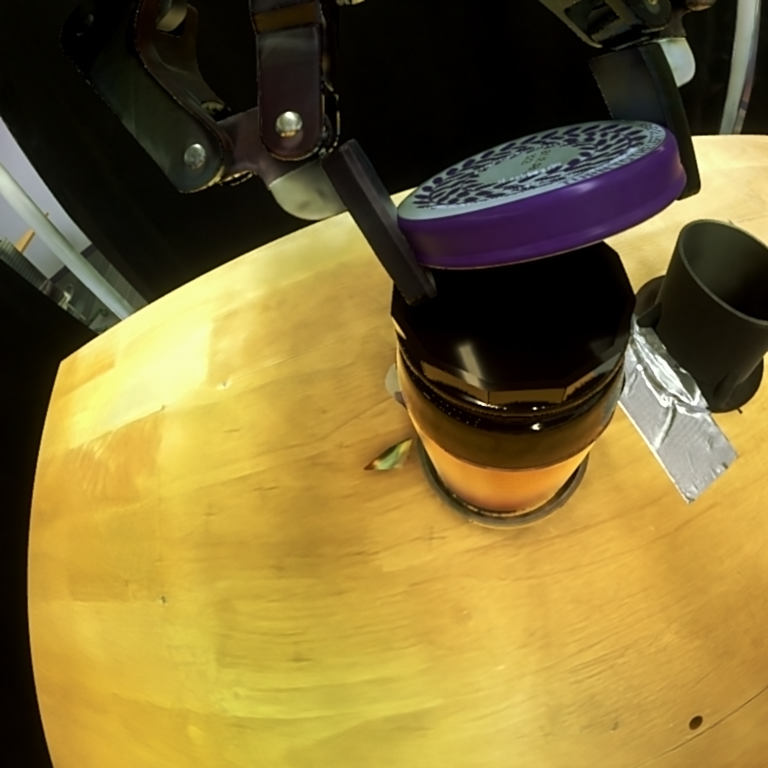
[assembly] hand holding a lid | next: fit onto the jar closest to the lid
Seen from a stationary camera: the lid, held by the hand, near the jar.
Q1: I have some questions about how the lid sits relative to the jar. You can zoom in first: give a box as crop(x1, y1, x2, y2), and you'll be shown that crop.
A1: crop(310, 100, 740, 530)
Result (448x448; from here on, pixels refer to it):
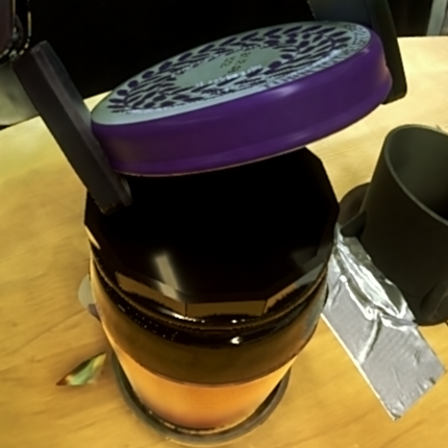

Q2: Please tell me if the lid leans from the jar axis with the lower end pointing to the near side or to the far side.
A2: near side

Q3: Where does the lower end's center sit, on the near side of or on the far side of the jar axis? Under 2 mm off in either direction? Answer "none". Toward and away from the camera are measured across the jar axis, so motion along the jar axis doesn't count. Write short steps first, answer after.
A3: Lower end at (239, 98), jar at (211, 186)
Gap along the axis ≈ 15.9 mm
Pushed straight on, it lands at (237, 152)
Its miss has a component of 35.9 px to the far side
Scale that way ≈ 2.95 px/mm
Offset = 35.9 / 2.95 = 12.2 mm
Final answer: far side

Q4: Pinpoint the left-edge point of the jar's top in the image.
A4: (85, 181)

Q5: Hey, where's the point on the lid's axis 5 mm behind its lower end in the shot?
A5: (231, 77)

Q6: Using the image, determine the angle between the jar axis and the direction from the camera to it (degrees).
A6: 43

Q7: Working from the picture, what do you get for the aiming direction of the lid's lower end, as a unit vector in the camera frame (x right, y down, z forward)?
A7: [0.47, 0.70, 0.53]

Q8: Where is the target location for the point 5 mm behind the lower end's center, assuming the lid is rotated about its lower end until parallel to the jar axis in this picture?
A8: (239, 79)

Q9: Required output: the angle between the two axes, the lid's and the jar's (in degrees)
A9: 26
